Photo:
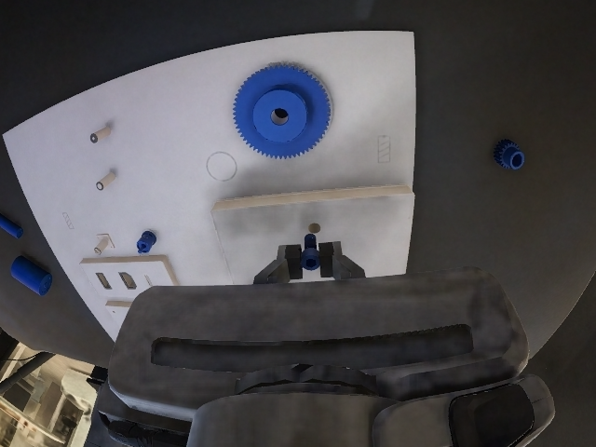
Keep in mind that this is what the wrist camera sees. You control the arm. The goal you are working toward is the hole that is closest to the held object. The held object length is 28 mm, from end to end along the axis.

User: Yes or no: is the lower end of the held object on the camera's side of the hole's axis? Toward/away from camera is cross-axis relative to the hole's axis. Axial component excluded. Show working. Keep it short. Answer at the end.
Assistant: Leading end at (310, 237), hole at (314, 228)
Gap along the axis ≈ 9.7 mm
Pushed straight in, it lands at (310, 230)
Its miss has a component of 1.7 px away from the camera
Scale that way ≈ 1.13 px/mm
Offset = 1.7 / 1.13 = 1.5 mm
=> No

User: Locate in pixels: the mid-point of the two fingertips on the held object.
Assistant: (310, 250)

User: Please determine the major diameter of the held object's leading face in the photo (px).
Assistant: 12 px

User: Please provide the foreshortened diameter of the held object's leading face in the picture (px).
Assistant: 9 px

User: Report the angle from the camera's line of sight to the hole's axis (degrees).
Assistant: 33°

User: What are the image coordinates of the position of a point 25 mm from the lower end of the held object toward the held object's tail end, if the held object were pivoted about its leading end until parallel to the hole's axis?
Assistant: (310, 260)
